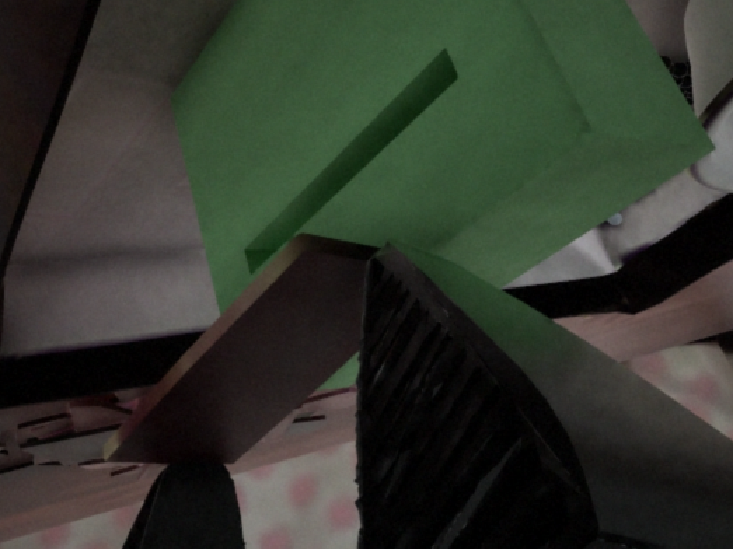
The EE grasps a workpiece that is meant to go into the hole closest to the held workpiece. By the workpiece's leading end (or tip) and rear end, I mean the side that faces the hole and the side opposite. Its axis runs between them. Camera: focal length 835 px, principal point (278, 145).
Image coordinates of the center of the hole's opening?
(334, 177)

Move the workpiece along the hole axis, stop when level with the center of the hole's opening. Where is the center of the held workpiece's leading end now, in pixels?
(354, 373)

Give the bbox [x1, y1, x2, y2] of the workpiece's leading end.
[231, 264, 445, 464]

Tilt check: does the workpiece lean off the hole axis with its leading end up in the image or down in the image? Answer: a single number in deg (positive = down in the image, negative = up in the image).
+8.2

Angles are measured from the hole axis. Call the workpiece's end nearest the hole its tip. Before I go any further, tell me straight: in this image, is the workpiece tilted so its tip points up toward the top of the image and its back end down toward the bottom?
No

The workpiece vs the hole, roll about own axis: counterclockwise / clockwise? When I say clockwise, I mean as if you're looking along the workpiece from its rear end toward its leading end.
Counterclockwise

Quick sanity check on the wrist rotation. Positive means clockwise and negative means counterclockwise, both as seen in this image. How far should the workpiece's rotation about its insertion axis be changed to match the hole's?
7.4°

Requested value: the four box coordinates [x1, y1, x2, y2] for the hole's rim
[244, 47, 459, 275]

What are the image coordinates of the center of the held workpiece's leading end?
(324, 376)

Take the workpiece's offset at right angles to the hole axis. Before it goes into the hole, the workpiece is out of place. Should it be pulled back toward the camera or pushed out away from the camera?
Pushed out

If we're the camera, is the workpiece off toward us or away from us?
toward us

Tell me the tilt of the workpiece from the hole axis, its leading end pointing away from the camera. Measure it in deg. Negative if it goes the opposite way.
-0.3

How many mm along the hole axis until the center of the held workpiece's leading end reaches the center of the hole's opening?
6.0 mm

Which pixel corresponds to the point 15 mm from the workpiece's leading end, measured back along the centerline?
(240, 369)
